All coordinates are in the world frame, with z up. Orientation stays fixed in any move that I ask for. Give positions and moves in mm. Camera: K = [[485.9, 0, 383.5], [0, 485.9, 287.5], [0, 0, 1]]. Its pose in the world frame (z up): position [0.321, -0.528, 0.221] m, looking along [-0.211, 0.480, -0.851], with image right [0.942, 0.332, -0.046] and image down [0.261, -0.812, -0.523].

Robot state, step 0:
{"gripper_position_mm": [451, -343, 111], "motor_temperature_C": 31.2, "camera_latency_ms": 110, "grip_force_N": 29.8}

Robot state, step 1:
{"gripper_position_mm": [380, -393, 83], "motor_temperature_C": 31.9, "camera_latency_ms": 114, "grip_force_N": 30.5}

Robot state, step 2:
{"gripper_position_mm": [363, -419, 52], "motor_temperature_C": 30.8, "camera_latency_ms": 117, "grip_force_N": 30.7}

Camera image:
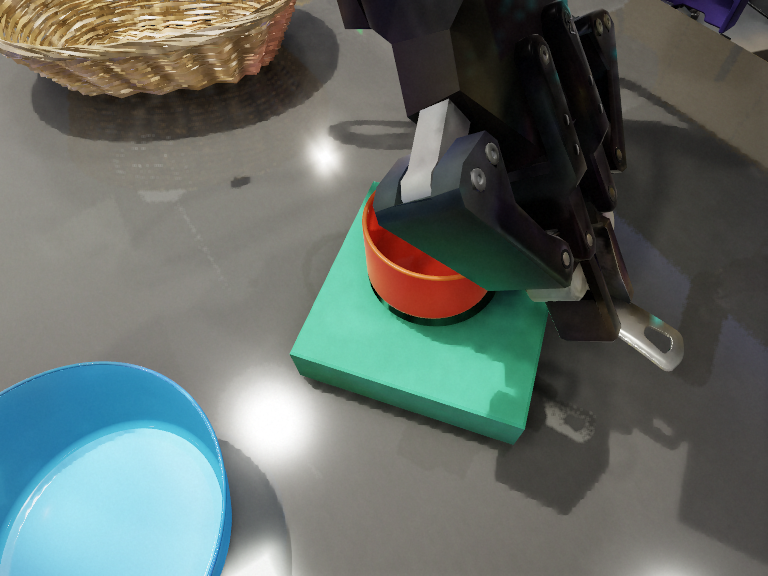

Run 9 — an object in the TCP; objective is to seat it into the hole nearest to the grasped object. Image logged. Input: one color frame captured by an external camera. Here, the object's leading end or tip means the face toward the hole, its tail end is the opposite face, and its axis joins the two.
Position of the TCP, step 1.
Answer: [380, -393, 83]

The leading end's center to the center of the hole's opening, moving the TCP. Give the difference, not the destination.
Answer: [1, 4, -4]

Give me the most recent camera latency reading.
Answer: 117 ms
